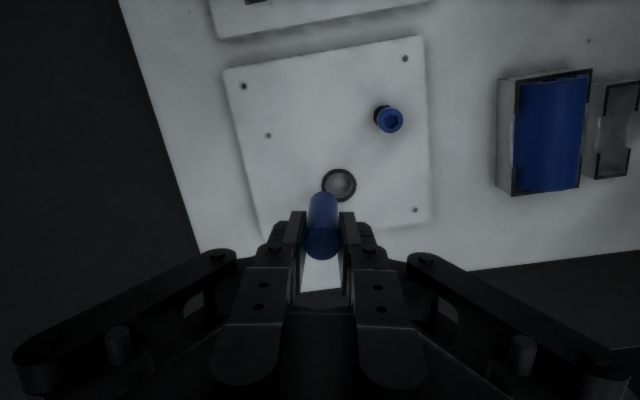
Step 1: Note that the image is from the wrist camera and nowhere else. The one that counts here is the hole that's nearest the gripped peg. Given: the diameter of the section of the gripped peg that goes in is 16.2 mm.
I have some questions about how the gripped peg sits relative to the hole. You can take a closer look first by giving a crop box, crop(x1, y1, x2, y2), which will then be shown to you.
crop(270, 170, 390, 290)
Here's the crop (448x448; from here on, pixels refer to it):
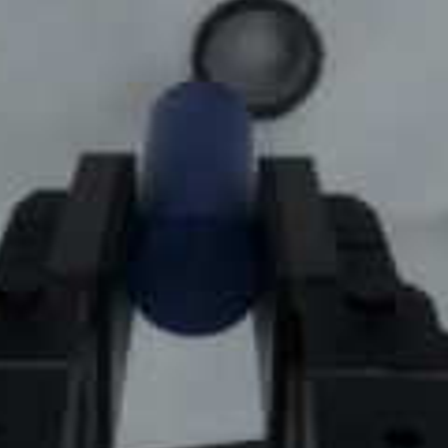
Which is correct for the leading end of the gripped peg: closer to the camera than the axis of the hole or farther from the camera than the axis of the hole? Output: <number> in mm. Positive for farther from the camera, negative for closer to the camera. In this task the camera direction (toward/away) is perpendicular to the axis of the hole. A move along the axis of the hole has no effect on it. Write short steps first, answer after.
Leading end at (199,127), hole at (257,59)
Gap along the axis ≈ 19.1 mm
Pushed straight in, it lands at (200,85)
Its miss has a component of 22.9 px farther from the camera
Scale that way ≈ 5.65 px/mm
Offset = 22.9 / 5.65 = 4.1 mm
Final answer: 4.1
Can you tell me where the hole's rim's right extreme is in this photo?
(309,56)
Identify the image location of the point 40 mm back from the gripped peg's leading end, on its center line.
(194,240)
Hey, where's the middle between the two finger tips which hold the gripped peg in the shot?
(195,249)
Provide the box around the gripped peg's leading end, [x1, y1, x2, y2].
[147, 78, 252, 176]
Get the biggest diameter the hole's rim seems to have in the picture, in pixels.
103 px
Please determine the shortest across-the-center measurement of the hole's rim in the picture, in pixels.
96 px
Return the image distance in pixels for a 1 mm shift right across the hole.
6.0
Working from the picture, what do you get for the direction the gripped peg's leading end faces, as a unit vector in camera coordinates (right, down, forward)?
[0.03, -0.34, 0.94]
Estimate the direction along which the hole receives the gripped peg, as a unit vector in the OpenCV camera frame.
[0.01, -0.36, 0.93]
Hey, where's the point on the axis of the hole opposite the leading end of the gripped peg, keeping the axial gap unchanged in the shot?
(262,99)
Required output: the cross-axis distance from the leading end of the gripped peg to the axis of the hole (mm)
10.6 mm
